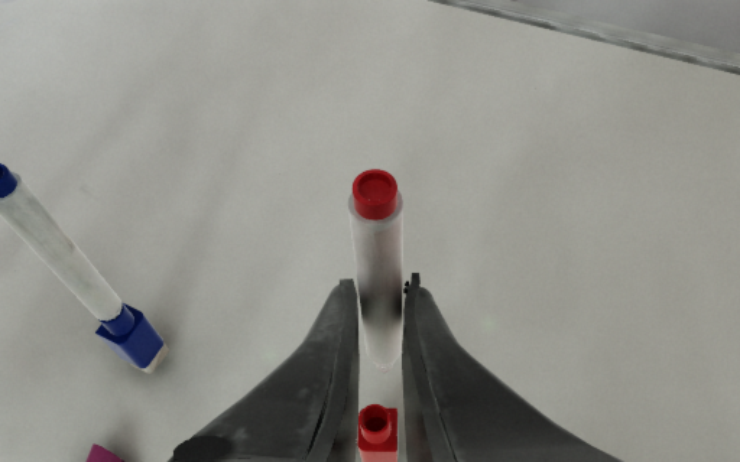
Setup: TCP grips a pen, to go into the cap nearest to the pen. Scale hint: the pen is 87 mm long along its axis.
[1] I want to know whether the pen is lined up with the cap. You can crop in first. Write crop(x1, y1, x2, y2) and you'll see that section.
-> crop(320, 310, 470, 460)
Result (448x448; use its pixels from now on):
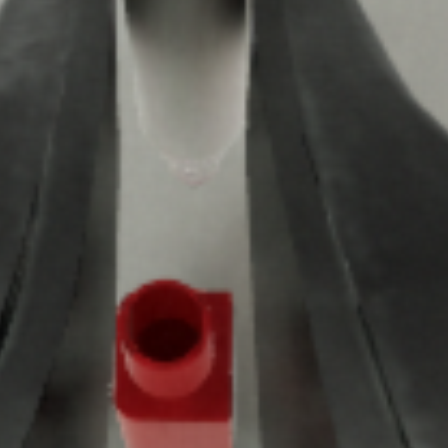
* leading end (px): (194, 173)
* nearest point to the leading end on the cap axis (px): (157, 270)
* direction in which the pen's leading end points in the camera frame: [0.04, 0.53, 0.85]
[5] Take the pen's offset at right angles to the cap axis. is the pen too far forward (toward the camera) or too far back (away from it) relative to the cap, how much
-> too far back, 8.7 mm
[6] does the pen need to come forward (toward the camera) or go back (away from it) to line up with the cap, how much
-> forward, 8.7 mm
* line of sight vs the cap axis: 17 deg
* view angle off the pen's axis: 20 deg
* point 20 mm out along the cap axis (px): (155, 256)
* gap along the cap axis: 16.0 mm
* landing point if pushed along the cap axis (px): (199, 232)
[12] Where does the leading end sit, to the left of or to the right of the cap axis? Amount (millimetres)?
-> right, 4.4 mm
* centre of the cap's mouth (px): (164, 323)
